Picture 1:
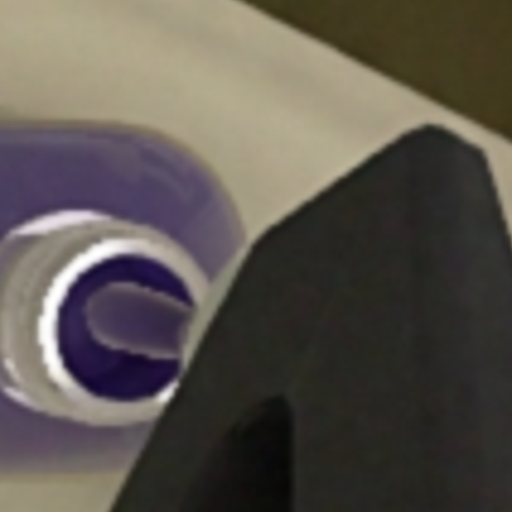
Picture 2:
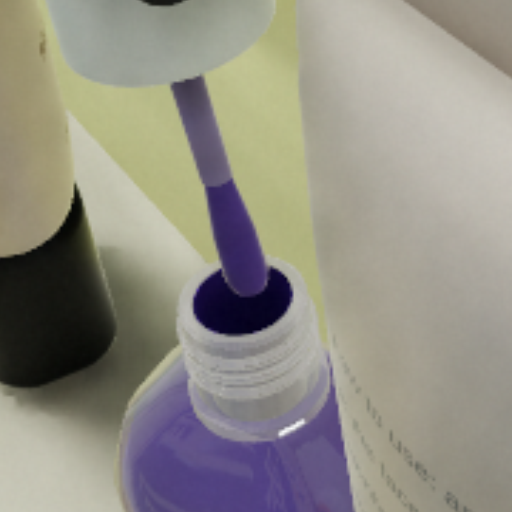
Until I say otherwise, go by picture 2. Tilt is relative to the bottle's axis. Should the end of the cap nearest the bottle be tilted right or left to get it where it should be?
left
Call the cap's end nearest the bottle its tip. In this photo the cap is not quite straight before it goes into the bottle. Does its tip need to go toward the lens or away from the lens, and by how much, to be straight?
Away from the lens, 8°
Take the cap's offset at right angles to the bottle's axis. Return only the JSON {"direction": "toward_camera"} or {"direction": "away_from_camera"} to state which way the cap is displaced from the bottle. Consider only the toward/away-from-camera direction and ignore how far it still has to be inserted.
{"direction": "toward_camera"}
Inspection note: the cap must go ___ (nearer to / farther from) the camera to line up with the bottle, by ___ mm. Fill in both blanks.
Farther from, 2.7 mm
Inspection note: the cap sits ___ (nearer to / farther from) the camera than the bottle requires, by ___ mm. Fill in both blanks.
Nearer to, 2.7 mm
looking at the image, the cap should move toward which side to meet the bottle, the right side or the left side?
the left side
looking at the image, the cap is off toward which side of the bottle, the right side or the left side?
the right side
